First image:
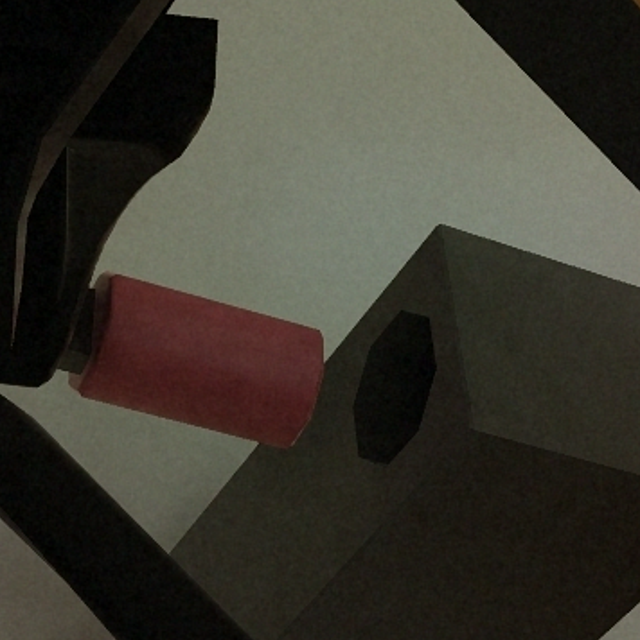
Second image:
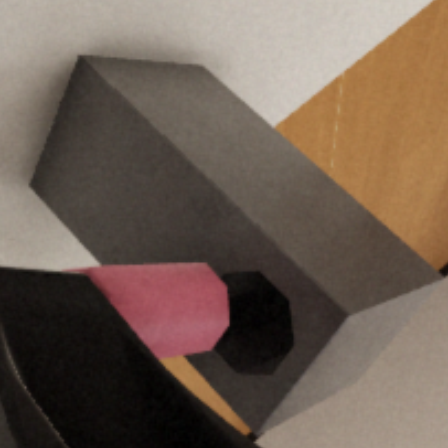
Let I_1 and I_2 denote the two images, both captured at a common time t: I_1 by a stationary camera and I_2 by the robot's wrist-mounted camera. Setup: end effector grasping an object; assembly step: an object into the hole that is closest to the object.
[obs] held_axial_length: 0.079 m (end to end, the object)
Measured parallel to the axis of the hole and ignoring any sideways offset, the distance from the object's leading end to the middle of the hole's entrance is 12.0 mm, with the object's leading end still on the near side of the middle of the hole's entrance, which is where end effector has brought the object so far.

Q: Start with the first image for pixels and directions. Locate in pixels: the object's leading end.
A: x=302, y=388
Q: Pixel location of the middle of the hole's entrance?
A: x=393, y=387
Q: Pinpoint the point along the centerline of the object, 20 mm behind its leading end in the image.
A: x=180, y=356
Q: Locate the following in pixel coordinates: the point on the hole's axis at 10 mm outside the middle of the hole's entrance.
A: x=337, y=372
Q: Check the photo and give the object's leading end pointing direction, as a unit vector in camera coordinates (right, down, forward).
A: [0.91, 0.26, 0.33]
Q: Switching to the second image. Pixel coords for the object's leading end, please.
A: x=197, y=306
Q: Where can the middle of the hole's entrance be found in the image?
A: x=247, y=323
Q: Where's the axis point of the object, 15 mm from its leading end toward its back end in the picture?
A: x=149, y=311
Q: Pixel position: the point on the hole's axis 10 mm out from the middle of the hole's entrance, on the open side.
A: x=221, y=332
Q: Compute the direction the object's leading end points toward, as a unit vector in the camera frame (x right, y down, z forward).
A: [0.66, -0.11, 0.74]
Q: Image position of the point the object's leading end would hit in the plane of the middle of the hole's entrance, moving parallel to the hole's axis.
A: x=230, y=297
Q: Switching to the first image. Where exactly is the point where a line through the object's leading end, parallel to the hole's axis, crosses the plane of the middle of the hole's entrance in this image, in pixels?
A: x=369, y=406
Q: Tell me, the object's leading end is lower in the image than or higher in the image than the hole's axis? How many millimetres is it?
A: 4 mm lower
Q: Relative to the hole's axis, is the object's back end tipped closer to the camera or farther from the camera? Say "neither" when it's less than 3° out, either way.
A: farther
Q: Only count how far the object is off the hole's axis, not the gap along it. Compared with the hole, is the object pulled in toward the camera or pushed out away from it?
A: Pushed out
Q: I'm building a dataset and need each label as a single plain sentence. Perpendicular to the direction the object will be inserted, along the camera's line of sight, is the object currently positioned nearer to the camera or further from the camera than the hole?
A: It is positioned further from the camera.
